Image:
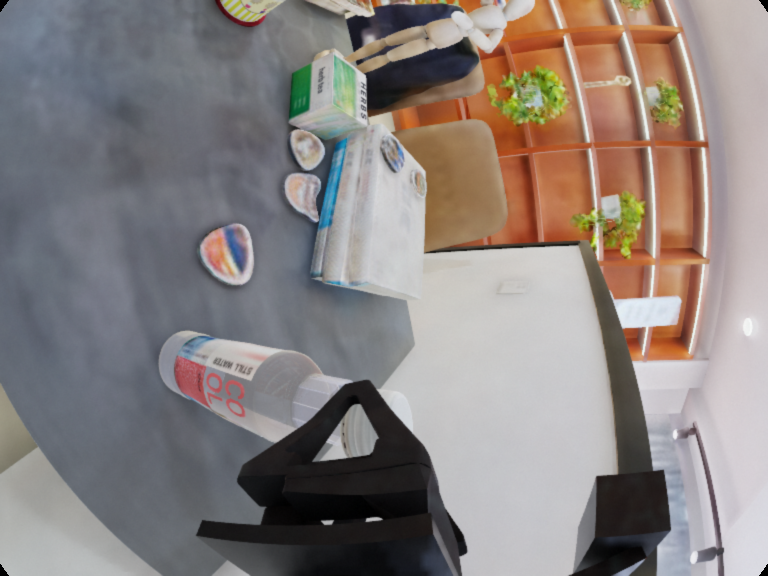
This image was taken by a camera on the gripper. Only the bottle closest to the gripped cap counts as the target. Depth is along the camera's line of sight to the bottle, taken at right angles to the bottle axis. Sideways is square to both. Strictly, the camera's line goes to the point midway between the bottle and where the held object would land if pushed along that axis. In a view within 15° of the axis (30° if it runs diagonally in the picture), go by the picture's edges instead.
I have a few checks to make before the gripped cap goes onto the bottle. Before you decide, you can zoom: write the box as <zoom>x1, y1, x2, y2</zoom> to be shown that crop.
<zoom>280, 350, 420, 490</zoom>
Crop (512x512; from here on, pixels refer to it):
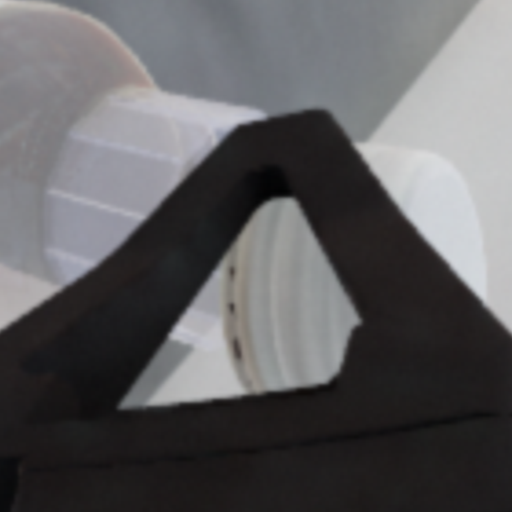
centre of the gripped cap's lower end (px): (285, 288)
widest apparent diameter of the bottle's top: 241 px
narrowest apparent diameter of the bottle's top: 145 px
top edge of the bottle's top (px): (266, 113)
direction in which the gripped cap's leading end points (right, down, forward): [-0.92, 0.16, 0.36]
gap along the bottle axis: 5.7 mm
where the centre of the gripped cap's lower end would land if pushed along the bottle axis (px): (254, 279)
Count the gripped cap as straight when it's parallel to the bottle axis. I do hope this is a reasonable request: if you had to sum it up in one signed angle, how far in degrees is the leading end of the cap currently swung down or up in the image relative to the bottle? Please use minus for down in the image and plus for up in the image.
-11.4°
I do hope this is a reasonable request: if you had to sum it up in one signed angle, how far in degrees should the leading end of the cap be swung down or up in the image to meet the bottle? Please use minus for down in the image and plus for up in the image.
+11.4°
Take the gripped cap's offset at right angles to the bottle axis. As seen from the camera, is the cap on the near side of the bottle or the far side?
far
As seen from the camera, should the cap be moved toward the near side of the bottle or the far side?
near
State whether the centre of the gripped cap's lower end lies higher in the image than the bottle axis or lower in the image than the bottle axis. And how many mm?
lower, 6.3 mm
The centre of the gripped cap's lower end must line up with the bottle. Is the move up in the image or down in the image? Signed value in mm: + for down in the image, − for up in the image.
-6.3
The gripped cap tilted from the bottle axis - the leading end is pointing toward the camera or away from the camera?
toward
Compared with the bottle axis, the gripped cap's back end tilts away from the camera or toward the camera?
away
